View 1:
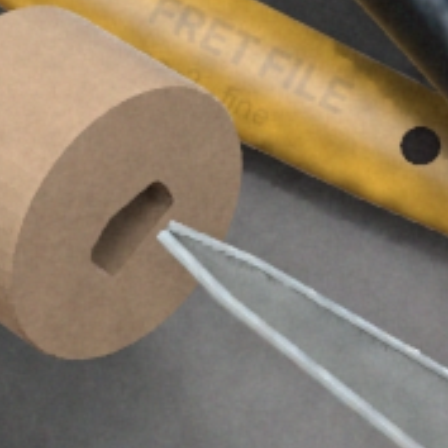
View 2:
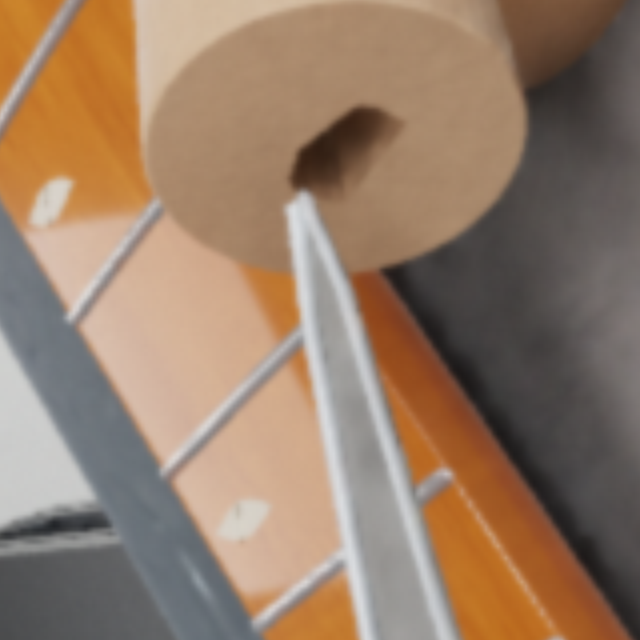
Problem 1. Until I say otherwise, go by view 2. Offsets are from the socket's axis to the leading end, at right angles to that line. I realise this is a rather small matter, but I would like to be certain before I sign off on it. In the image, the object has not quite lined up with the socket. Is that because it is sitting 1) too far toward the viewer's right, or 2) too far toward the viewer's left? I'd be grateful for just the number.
2
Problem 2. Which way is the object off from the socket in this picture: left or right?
left
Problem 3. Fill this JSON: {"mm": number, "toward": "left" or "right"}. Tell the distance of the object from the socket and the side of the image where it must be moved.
{"mm": 4.1, "toward": "right"}
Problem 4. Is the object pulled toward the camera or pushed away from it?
pulled
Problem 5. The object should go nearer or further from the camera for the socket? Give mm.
Further, 4.0 mm.
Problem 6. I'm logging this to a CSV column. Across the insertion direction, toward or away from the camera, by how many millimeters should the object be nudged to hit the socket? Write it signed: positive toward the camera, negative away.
-4.0
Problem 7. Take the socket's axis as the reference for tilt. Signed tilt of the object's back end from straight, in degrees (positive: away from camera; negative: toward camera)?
+3.2°
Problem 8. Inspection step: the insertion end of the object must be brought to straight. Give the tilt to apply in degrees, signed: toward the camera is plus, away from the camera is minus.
-3.2°
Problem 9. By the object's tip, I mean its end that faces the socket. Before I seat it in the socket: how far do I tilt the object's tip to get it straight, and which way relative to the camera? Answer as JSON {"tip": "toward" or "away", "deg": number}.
{"tip": "away", "deg": 3.2}
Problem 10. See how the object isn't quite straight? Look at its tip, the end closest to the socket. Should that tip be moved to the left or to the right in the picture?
Right
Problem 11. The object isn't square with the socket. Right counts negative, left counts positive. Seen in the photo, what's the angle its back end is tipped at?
-3.9°
